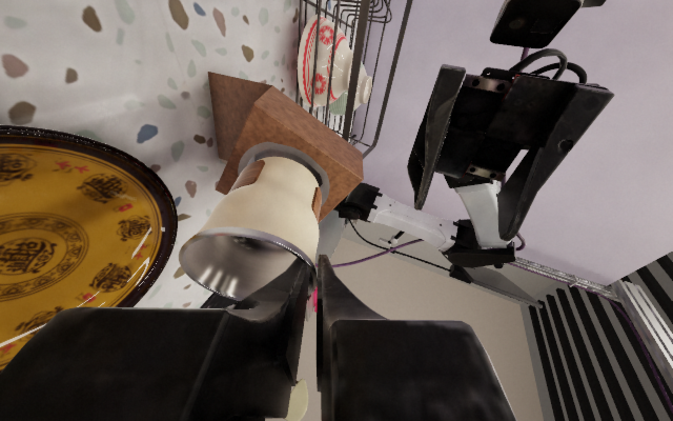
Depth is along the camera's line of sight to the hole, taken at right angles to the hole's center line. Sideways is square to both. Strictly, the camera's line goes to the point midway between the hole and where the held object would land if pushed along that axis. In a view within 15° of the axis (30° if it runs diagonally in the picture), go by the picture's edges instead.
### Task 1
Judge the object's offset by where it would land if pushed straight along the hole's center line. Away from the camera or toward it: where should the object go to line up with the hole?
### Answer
Away from it
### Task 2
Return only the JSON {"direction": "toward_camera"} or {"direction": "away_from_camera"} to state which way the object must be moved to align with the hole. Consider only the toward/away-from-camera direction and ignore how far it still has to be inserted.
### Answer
{"direction": "away_from_camera"}
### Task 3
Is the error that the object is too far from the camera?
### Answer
No
